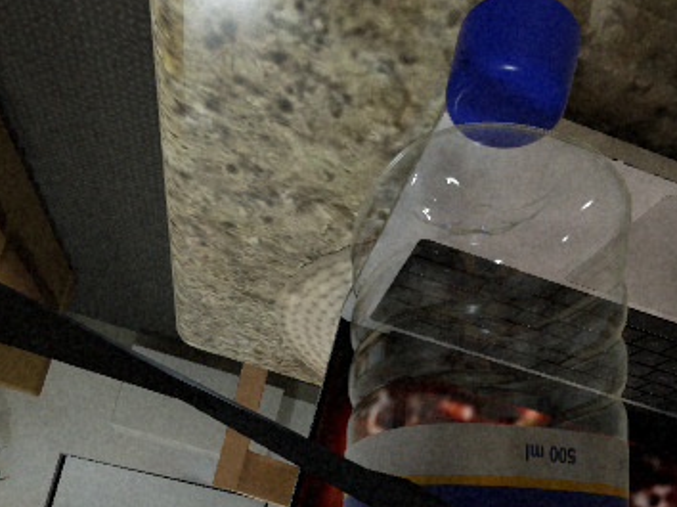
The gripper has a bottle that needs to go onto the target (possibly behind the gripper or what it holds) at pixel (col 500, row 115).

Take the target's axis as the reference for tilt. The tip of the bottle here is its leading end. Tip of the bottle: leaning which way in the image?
Left

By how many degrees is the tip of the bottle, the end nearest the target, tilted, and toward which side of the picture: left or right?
12° to the left

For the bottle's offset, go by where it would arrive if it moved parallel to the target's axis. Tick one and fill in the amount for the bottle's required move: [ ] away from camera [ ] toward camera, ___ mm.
Away from camera, 3 mm

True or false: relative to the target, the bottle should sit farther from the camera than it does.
True

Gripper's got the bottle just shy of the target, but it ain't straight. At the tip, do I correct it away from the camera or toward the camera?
Away

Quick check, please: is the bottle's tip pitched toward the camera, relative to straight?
Yes
